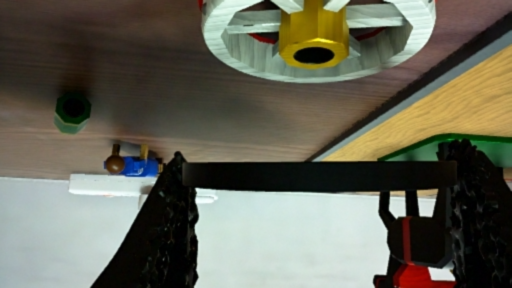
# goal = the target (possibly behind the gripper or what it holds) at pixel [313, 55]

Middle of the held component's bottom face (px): (313, 161)
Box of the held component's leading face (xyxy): [182, 160, 455, 162]
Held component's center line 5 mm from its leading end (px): (313, 179)
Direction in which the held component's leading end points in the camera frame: [-0.01, -1.00, 0.04]
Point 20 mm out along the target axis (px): (313, 121)
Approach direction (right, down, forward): [0.03, -0.98, 0.22]
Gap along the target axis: 30.9 mm
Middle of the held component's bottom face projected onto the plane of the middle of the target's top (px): (313, 58)
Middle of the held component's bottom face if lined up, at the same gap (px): (313, 160)
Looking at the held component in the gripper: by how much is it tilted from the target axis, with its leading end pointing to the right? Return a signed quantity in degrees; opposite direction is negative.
-0.9
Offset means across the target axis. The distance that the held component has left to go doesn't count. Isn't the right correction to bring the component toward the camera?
Yes
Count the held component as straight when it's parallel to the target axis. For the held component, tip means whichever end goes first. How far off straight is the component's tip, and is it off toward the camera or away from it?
10.3°, toward the camera
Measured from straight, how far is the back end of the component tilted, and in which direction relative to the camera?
10.3°, away from the camera
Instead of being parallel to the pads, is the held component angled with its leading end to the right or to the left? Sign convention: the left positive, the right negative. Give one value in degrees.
-0.4
